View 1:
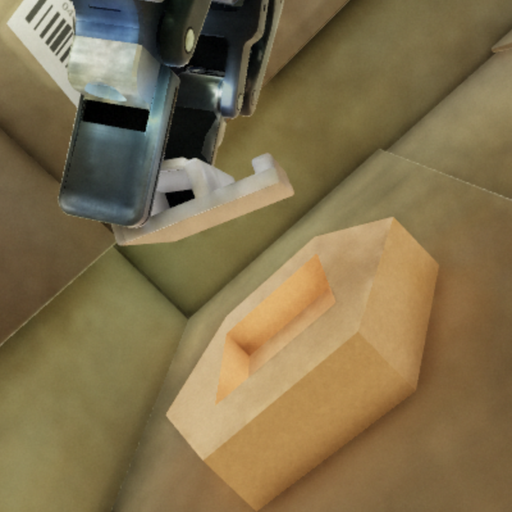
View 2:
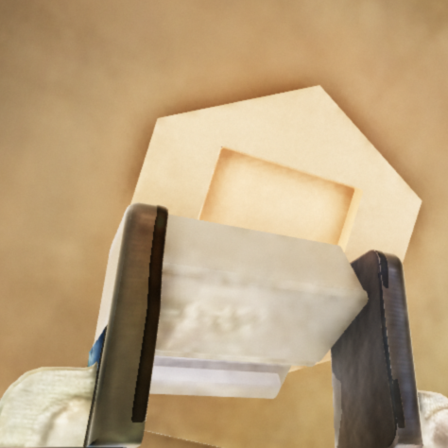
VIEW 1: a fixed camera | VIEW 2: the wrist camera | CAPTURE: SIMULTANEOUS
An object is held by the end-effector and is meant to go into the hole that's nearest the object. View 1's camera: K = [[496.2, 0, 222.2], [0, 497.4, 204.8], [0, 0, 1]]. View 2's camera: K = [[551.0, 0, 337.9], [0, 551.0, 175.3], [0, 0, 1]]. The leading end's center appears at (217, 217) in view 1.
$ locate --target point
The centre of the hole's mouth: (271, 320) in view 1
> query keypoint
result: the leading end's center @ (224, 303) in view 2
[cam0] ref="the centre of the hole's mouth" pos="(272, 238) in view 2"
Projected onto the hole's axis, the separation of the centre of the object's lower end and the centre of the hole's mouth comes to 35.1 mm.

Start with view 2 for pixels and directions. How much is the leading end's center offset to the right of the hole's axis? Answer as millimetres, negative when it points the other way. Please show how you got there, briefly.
Leading end at (224, 303), hole at (272, 238)
Gap along the axis ≈ 35.1 mm
Pushed straight in, it lands at (227, 270)
Its miss has a component of 45.3 px to the left
Scale that way ≈ 3.47 px/mm
Offset = 45.3 / 3.47 = 13.1 mm
Answer: -13.1
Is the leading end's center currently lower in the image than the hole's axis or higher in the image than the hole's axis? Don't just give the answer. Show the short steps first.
Leading end at (224, 303), hole at (272, 238)
Gap along the axis ≈ 35.1 mm
Pushed straight in, it lands at (227, 270)
Its miss has a component of 30.5 px toward the bottom of the picture
Scale that way ≈ 3.39 px/mm
Offset = 30.5 / 3.39 = 9.0 mm
Answer: Lower
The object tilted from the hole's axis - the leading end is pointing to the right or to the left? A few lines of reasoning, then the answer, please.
Leading end at (224, 303)
10 mm back along its center line: (230, 335)
If it were straight, that would be at (223, 317)
The difference has a component of 6.9 px to the right
At about 4.83 px/mm, that's 6.9 / 4.83 = 1.4 mm
Its tail end leans asin(1.4 / 10) = 8° that way, so its leading end points to the left
Answer: Left
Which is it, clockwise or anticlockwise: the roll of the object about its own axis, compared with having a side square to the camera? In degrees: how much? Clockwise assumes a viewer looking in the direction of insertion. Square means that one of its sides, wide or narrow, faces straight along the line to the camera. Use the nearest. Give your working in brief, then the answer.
Across its leading end, its midline runs from (126, 292) to (308, 313)
Square to the camera, that would run from (125, 327) to (314, 282)
So it's rolled about 26° clockwise
Answer: Clockwise, 26 degrees
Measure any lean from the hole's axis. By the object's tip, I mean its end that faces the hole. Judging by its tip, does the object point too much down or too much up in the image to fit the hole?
up
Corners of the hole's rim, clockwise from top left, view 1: (226, 333), (316, 253), (336, 302), (214, 406)
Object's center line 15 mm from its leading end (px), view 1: (198, 167)
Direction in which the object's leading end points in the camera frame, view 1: [0.34, 0.93, -0.12]
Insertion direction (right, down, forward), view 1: [0.70, 0.71, 0.08]
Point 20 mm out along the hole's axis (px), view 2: (276, 250)
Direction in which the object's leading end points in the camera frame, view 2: [-0.30, -0.47, 0.83]
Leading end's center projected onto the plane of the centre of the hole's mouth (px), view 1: (305, 306)
